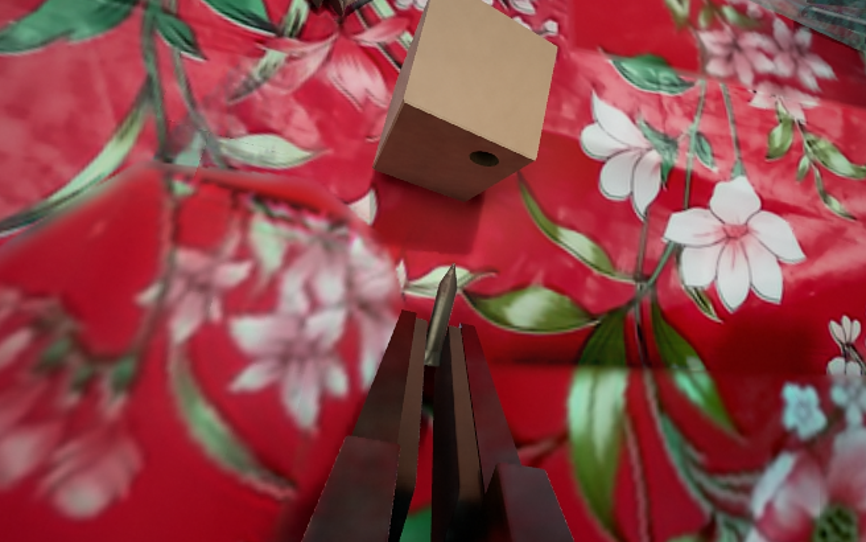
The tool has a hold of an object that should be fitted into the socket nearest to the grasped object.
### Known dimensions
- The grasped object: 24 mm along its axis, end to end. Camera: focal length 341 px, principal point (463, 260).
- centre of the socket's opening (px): (484, 159)
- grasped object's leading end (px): (454, 263)
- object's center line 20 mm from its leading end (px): (433, 343)
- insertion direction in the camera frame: [0.21, -0.96, 0.17]
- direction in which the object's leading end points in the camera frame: [0.25, -0.97, -0.05]
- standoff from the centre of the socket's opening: 27.6 mm
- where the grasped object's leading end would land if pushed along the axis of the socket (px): (477, 158)
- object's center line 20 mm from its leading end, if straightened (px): (435, 347)
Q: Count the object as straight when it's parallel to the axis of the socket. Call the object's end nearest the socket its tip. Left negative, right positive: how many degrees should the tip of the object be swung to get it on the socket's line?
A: -2°
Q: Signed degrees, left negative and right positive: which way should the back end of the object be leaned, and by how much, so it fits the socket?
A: +2°
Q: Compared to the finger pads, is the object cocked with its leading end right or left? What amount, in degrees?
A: 0°
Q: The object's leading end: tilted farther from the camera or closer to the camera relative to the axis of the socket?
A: closer
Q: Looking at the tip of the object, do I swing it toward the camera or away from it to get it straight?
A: Away
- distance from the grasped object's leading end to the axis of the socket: 1.7 mm
